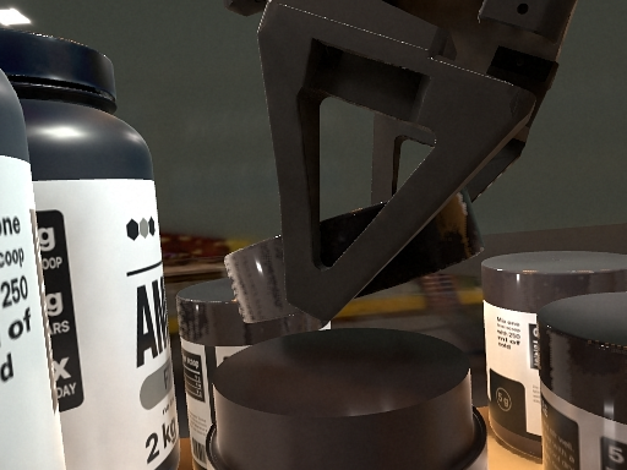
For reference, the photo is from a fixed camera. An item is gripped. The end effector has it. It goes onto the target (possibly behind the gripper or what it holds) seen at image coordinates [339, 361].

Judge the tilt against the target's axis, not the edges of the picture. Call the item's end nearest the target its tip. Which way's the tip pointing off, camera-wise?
Toward the camera.
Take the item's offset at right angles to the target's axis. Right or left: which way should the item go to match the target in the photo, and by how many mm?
Left, 9.6 mm
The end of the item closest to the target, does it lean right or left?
It leans right.
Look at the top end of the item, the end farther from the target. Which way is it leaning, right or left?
Left
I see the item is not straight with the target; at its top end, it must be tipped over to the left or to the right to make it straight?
It must be tipped to the right.
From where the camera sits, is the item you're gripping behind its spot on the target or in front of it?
Behind
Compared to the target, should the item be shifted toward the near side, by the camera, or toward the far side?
Toward the near side, 23.3 mm.
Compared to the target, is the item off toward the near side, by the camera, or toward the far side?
Toward the far side, 23.3 mm.
